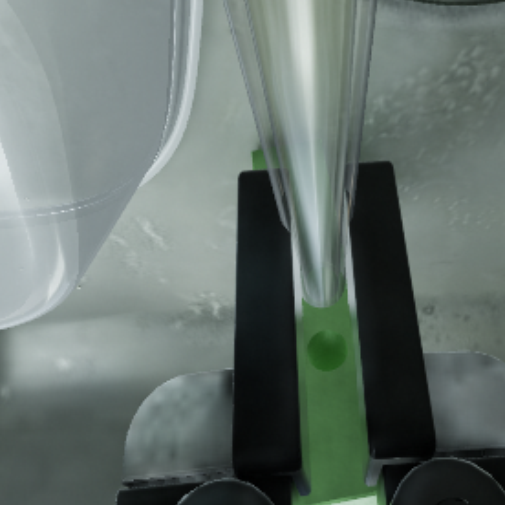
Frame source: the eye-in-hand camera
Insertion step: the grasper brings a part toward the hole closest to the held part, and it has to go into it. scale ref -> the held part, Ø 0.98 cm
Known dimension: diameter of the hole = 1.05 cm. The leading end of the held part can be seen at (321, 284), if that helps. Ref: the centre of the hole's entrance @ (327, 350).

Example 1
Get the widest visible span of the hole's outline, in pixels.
42 px

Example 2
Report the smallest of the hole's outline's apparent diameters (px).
40 px

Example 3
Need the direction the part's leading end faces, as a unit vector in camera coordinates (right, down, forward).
[0.00, 0.43, 0.90]

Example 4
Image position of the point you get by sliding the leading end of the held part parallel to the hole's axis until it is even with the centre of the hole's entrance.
(333, 343)

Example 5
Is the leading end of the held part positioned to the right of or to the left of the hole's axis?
Right

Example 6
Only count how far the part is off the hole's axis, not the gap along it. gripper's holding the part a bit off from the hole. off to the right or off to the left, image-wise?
to the right

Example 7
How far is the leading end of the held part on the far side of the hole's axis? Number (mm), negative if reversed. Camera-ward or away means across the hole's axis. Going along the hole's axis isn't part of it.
1

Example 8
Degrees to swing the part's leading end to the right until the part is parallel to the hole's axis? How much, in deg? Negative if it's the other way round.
1

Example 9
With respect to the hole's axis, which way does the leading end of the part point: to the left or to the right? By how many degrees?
Left, 1°

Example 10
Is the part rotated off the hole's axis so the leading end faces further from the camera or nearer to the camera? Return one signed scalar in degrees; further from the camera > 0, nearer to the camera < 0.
15

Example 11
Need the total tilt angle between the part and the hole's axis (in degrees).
15°
